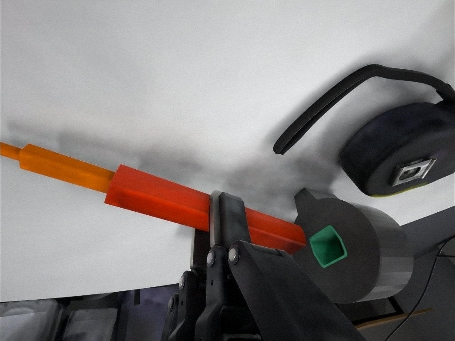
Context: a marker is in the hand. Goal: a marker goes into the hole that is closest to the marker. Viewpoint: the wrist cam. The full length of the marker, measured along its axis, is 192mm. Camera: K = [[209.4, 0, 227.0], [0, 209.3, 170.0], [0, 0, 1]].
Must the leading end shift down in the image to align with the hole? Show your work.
Leading end at (295, 240), hole at (326, 246)
Gap along the axis ≈ 18.0 mm
Pushed straight in, it lands at (311, 241)
Its miss has a component of 3.9 px up in the image
Scale that way ≈ 1.35 px/mm
Offset = 3.9 / 1.35 = 2.9 mm
So: yes
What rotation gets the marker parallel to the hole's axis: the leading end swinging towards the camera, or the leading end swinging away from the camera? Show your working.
Leading end at (295, 240)
50 mm back along its center line: (241, 223)
If it were straight, that would be at (241, 236)
The difference has a component of 1.9 px away from the camera
At about 0.83 px/mm, that's 1.9 / 0.83 = 2.3 mm
Its back end leans asin(2.3 / 50) = 3° that way, so its leading end points towards the camera
So: away
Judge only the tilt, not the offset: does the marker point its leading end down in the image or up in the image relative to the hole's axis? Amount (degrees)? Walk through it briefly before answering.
Leading end at (295, 240)
50 mm back along its center line: (241, 223)
If it were straight, that would be at (241, 236)
The difference has a component of 12.9 px up in the image
At about 1.53 px/mm, that's 12.9 / 1.53 = 8.4 mm
Its back end leans asin(8.4 / 50) = 10° that way, so its leading end points down in the image
So: 10 deg down
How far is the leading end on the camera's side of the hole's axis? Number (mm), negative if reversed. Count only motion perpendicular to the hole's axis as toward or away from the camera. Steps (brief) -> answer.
Leading end at (295, 240), hole at (326, 246)
Gap along the axis ≈ 18.0 mm
Pushed straight in, it lands at (311, 241)
Its miss has a component of 15.0 px away from the camera
Scale that way ≈ 1.1 px/mm
Offset = 15.0 / 1.1 = 13.6 mm
So: -13.6
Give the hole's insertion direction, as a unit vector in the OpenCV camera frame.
[0.86, 0.21, 0.46]
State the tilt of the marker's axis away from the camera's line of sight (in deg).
46
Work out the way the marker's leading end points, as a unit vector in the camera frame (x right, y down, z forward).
[0.86, 0.35, 0.36]
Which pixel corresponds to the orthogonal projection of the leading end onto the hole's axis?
(310, 245)
